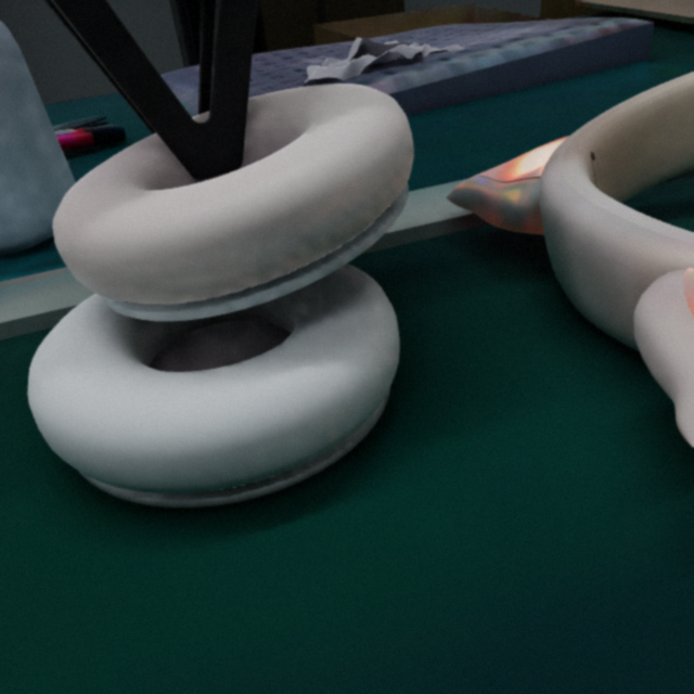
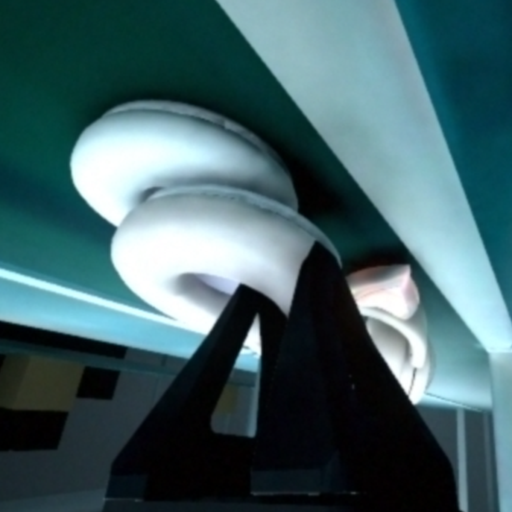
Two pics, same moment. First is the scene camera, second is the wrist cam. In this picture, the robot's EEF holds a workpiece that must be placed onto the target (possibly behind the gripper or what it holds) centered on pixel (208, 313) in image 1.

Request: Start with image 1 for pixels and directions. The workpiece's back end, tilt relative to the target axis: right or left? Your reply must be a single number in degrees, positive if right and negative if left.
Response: -10
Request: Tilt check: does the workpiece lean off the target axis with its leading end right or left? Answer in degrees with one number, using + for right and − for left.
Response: 10
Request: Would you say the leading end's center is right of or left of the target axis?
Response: Right
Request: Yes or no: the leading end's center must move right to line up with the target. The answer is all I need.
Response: No
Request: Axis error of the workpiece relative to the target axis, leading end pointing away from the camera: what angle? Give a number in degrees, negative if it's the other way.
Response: 0
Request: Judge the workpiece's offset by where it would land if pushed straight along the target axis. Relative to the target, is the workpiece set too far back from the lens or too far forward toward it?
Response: Too far back from the lens, 22.4 mm.
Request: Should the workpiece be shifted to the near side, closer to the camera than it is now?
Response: Yes
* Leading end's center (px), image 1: (253,230)
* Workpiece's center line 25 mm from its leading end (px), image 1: (220,144)
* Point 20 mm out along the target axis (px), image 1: (191,241)
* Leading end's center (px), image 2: (242,255)
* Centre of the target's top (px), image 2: (185,222)
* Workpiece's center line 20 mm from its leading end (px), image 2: (229,295)
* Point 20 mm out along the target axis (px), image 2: (174,264)
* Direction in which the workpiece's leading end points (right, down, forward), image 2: [0.20, -0.86, 0.47]
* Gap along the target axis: 11.1 mm
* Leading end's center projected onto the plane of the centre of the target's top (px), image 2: (247,233)
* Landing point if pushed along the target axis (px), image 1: (260,266)
